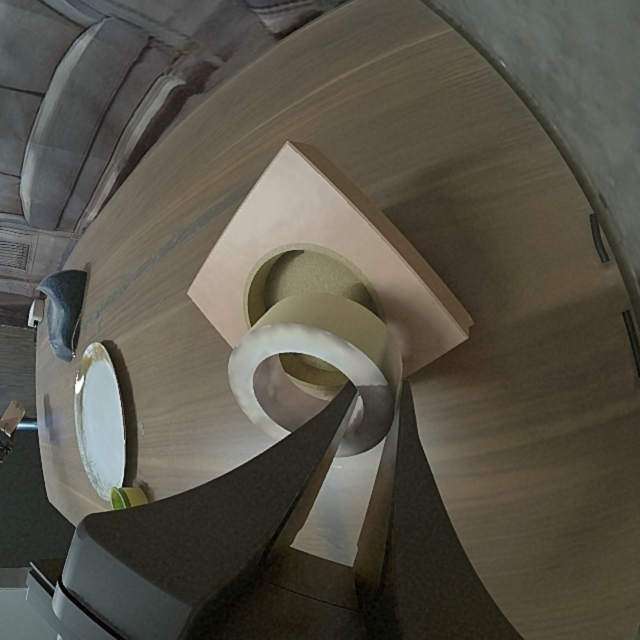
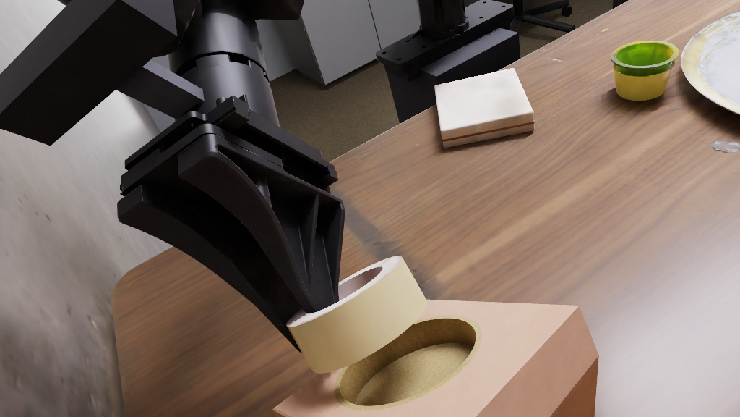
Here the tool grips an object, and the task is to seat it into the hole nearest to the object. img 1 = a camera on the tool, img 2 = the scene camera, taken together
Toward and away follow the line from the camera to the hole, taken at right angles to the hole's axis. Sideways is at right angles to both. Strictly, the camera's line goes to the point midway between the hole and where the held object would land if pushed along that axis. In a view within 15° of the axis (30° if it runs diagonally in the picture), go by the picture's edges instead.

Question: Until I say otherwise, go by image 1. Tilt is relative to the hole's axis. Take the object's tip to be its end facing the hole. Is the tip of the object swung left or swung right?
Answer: It's swung left.

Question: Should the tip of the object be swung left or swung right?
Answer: It should be swung right.

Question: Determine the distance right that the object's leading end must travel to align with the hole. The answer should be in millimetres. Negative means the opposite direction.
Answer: -19.0

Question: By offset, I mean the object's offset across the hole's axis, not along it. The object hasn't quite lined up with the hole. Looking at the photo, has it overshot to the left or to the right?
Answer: It has overshot to the right.
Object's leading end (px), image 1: (325, 363)
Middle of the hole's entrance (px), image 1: (307, 323)
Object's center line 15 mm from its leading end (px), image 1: (314, 383)
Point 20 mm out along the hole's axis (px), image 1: (287, 341)
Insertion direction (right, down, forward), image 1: [0.42, -0.39, 0.82]
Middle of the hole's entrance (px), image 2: (406, 357)
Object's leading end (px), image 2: (369, 332)
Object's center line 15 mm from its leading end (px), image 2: (355, 308)
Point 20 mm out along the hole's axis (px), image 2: (390, 322)
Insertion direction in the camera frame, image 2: [0.40, 0.91, 0.13]
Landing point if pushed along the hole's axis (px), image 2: (380, 356)
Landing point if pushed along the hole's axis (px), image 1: (337, 348)
